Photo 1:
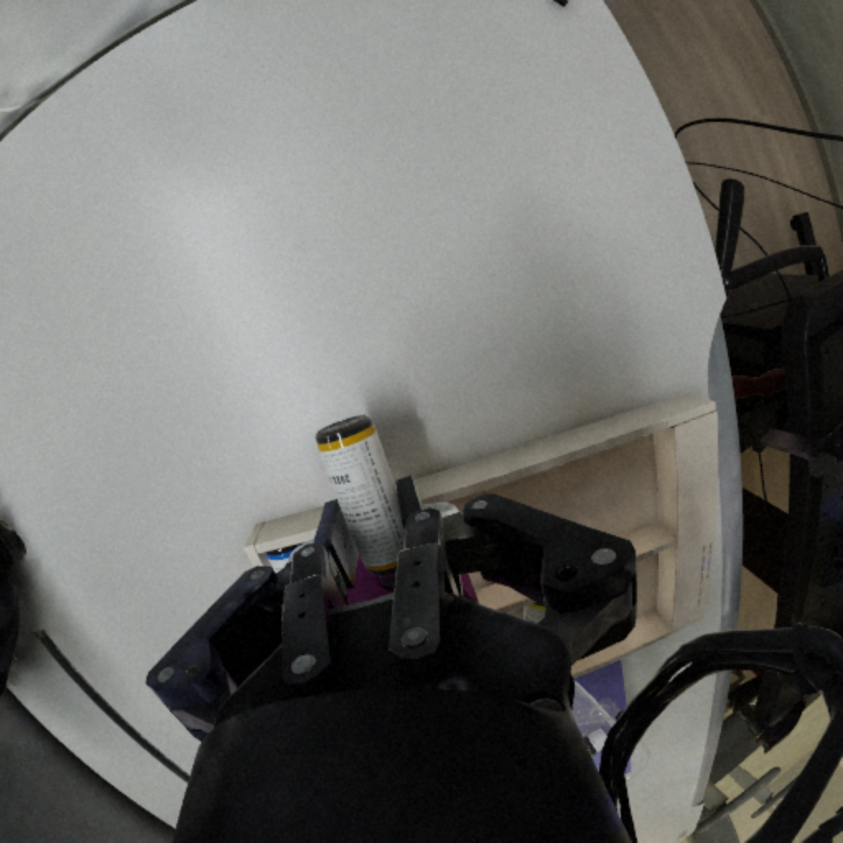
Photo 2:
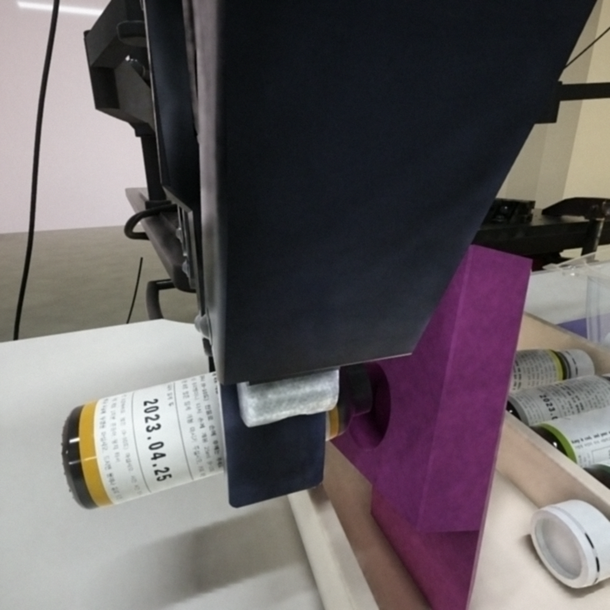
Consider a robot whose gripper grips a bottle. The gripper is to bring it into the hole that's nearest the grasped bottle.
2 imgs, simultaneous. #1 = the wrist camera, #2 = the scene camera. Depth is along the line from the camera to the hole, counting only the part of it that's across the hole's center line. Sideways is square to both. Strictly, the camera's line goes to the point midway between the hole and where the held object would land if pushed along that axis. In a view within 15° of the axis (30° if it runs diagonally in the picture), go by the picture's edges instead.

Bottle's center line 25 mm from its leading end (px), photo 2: [269, 406]
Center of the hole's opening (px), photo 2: [366, 404]
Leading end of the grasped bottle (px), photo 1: [398, 576]

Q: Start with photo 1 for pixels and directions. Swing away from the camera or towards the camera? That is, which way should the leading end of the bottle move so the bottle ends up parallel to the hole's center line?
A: Away
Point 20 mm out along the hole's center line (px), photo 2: [300, 399]
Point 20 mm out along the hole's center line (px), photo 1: [390, 541]
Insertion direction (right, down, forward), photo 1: [0.23, 0.82, 0.52]
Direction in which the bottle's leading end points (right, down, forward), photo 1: [0.30, 0.94, 0.19]

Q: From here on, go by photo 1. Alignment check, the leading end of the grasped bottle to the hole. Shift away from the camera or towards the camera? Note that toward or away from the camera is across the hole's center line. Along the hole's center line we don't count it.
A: Away

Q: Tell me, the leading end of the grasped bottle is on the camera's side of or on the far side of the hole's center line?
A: Camera's side
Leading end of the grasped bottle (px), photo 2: [359, 382]
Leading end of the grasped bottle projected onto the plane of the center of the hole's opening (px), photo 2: [376, 384]
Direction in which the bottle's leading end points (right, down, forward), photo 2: [0.95, -0.20, 0.25]
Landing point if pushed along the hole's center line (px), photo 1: [401, 583]
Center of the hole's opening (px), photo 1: [402, 570]

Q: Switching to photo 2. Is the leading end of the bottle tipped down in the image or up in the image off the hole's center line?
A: Up

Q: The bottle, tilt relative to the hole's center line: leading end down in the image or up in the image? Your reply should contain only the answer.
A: Up
